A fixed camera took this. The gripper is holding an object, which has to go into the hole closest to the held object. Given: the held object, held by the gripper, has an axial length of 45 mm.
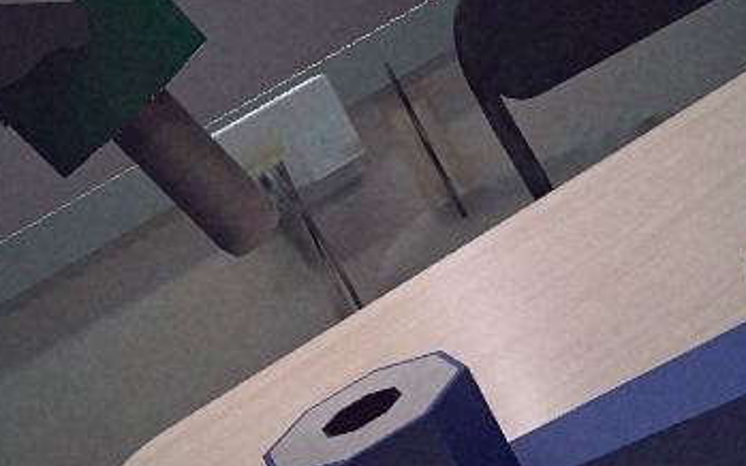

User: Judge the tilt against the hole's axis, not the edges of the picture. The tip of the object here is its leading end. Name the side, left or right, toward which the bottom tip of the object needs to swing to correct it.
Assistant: left
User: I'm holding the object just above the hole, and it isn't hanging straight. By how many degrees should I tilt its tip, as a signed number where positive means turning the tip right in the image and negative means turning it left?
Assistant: -15°
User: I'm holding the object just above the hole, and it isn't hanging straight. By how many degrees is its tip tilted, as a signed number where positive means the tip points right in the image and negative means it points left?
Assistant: 15°
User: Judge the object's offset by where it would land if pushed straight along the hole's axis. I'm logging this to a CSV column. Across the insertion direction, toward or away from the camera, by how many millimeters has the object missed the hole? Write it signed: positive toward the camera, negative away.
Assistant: -3
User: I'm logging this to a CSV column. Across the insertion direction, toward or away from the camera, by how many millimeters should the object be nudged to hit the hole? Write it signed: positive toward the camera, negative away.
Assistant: 3
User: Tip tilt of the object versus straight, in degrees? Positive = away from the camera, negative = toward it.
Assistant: +4°
